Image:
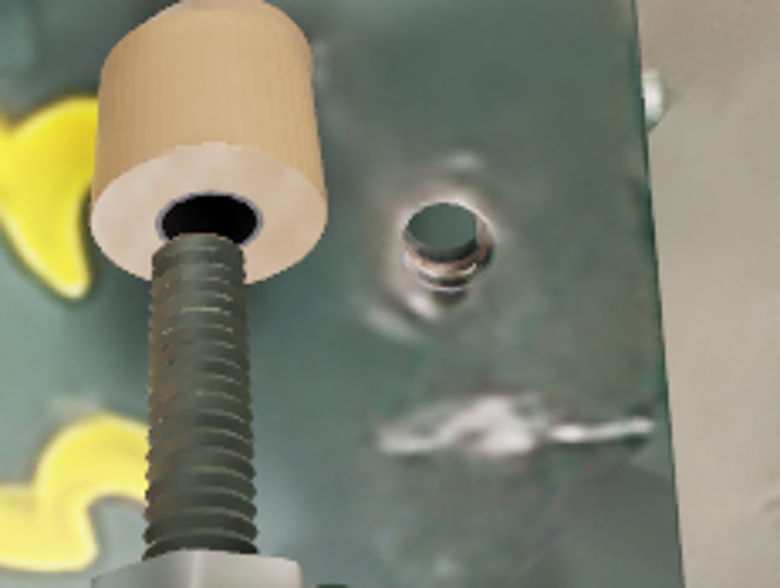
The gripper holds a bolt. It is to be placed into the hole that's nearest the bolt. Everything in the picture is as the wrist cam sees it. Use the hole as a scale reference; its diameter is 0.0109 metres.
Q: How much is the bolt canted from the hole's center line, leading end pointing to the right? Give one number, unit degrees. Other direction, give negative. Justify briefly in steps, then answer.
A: Leading end at [198, 255]
20 mm back along its center line: [200, 459]
If it were straight, that would be at [202, 457]
The difference has a component of 2.1 px to the left
At about 11.83 px/mm, that's 2.1 / 11.83 = 0.2 mm
Its back end leans asin(0.2 / 20) = 1° that way, so its leading end points to the right
Answer: 1
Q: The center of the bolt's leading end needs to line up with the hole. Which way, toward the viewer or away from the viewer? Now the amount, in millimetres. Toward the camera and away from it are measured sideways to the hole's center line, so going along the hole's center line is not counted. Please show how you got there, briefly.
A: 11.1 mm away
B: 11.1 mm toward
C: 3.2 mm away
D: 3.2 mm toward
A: Leading end at [198, 255], hole at [209, 224]
Gap along the axis ≈ 11.5 mm
Pushed straight in, it lands at [196, 163]
Its miss has a component of 60.9 px toward the viewer
Scale that way ≈ 5.51 px/mm
Offset = 60.9 / 5.51 = 11.1 mm
Answer: A
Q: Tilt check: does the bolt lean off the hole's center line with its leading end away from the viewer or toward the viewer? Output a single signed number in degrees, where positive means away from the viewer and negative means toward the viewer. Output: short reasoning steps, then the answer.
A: If it were straight, the bolt would be seen about 56° from end-on
It's seen about 57° from end-on
Its back end leans 57 - 56 = 1° away from the viewer, so its leading end points toward the viewer
Answer: -1
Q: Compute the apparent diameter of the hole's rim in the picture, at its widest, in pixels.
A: 97 px
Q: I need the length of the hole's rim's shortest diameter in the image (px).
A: 57 px
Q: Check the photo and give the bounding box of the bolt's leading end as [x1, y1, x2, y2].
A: [150, 228, 245, 281]
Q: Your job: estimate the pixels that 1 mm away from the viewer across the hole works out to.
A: 5.2
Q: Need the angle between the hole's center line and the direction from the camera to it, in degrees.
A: 55 degrees
